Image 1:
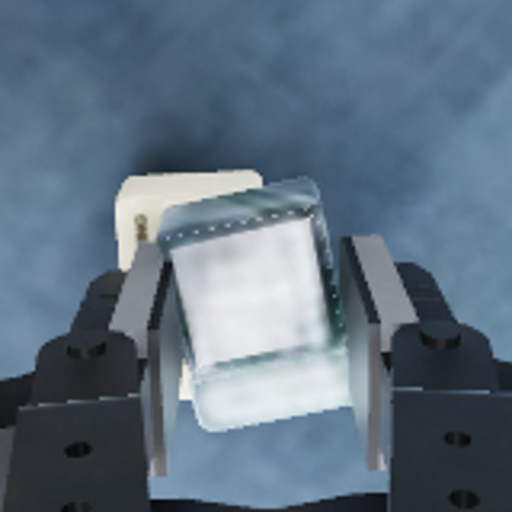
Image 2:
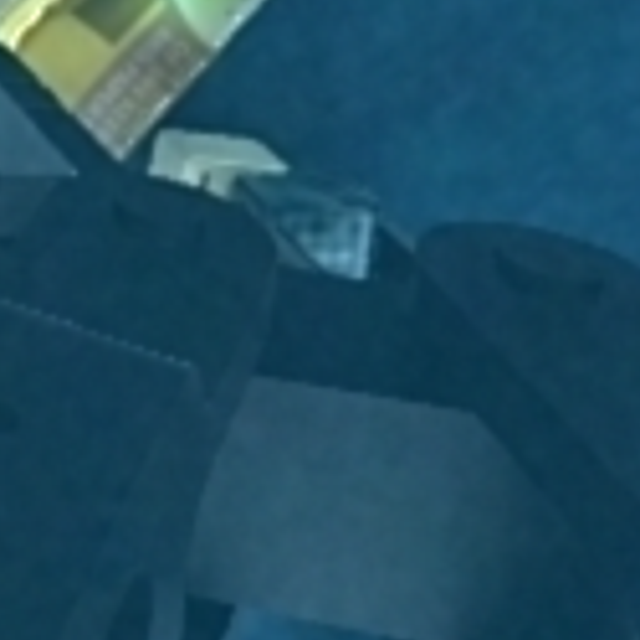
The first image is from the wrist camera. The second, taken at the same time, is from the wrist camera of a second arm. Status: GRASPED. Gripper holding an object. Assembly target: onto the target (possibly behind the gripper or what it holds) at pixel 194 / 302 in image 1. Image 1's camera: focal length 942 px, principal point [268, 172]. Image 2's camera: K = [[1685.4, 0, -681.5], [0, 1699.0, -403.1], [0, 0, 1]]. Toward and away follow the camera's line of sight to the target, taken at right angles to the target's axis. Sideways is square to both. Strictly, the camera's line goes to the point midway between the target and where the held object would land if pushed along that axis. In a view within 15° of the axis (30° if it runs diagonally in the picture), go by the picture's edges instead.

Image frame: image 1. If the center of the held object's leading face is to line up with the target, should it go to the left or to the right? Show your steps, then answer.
Leading end at [258, 283], target at [194, 302]
Gap along the axis ≈ 2.7 mm
Pushed straight on, it lands at [258, 278]
Its miss has a component of 63.6 px to the right
Scale that way ≈ 5.61 px/mm
Offset = 63.6 / 5.61 = 11.3 mm
Final answer: left
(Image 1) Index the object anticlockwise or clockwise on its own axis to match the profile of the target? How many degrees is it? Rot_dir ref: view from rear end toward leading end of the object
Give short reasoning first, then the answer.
Across its leading end, its midline runs from [183, 299] to [334, 268]
Matched to the target, that would run from [181, 286] to [336, 280]
So it's rolled about 10° anticlockwise
Final answer: 10° clockwise
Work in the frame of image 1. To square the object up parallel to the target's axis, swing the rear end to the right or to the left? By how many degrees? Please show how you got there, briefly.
Leading end at [258, 283]
10 mm back along its center line: [259, 307]
If it were straight, that would be at [260, 306]
The difference has a component of 1.0 px to the left
At about 6.06 px/mm, that's 1.0 / 6.06 = 0.2 mm
Its rear end leans asin(0.2 / 10) = 1° that way, so its leading end points to the right
Final answer: 1° right
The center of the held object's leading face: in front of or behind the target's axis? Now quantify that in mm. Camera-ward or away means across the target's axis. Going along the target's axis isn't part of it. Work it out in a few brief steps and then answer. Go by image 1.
Image 1: leading end at [258, 283], target at [194, 302]
Image 2: leading end at [281, 237], target at [224, 241]
Let g be the gap along the axis, d the offset away from image 1's camera, and s the offset to the right in image 1
s ≈ 11.3 mm
In image 1 it looks -4.2 mm out along the axis: 0.4 g + 0.91 d - 0.08 s = -4.2
In image 2 it looks 6.9 mm out along the axis: 0.65 g + 0.41 d + 0.63 s = 6.9
Solving: g = 2.7 mm, d = -4.8 mm
Final answer: 4.8 mm in front
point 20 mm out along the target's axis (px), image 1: [189, 353]
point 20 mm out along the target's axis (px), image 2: [273, 290]
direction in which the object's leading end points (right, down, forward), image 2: [-0.01, -0.18, 0.98]
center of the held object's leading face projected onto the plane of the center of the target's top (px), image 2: [275, 231]
